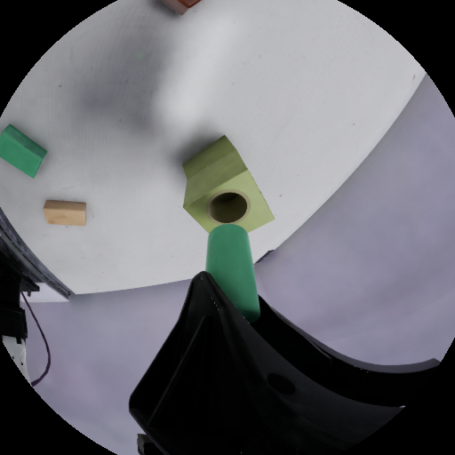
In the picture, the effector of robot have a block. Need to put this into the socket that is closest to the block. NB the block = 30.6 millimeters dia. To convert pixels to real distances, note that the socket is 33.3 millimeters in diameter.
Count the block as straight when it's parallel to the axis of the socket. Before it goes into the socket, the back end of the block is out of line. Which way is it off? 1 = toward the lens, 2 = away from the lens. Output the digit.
1
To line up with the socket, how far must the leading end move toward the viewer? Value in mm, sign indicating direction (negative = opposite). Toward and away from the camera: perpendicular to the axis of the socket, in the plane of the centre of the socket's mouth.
3.4
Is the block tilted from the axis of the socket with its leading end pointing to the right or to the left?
Right
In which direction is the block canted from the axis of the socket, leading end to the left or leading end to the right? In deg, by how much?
Right, 5.0 deg
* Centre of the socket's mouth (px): [228, 208]
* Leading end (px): [228, 238]
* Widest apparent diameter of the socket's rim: 38 px
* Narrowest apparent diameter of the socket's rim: 30 px
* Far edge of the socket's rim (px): [230, 222]
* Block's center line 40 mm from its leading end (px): [230, 285]
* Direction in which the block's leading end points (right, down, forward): [-0.02, -0.64, 0.77]
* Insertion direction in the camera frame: [-0.12, -0.67, 0.73]
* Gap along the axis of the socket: 31.4 mm
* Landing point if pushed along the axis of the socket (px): [223, 212]
